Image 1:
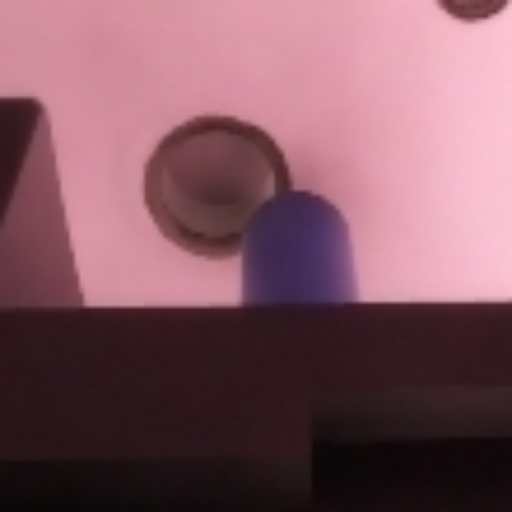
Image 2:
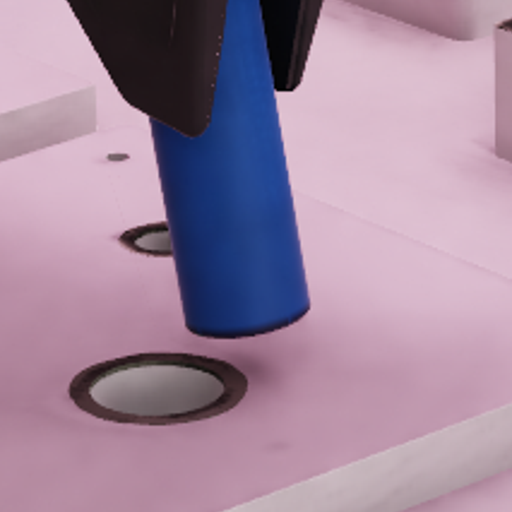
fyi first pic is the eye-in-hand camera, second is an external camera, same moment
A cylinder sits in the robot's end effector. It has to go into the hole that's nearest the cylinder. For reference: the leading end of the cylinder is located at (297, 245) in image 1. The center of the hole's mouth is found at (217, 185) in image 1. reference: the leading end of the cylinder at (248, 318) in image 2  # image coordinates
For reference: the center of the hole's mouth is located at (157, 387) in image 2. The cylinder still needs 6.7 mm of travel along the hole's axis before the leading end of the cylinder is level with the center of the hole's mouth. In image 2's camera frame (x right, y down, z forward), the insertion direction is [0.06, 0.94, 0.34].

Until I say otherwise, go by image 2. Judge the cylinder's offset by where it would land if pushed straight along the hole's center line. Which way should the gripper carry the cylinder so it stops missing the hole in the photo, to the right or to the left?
It should carry it to the left.

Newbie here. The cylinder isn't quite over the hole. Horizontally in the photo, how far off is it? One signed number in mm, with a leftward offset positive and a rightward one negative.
-12 mm

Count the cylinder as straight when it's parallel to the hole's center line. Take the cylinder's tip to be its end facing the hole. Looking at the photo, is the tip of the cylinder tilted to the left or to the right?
To the right.

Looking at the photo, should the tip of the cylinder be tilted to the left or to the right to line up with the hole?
To the left.

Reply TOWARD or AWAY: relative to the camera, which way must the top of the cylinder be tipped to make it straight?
TOWARD

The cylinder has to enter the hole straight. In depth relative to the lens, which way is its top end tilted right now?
Away from the lens

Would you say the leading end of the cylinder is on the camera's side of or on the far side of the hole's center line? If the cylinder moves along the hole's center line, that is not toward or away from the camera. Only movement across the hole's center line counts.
Far side
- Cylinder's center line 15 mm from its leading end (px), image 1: (300, 295)
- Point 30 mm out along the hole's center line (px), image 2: (147, 164)
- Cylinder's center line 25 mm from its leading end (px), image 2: (215, 129)
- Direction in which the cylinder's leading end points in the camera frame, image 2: [0.19, 0.95, 0.24]
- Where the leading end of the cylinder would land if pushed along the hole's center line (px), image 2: (250, 367)
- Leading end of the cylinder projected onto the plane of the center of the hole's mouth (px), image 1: (295, 218)
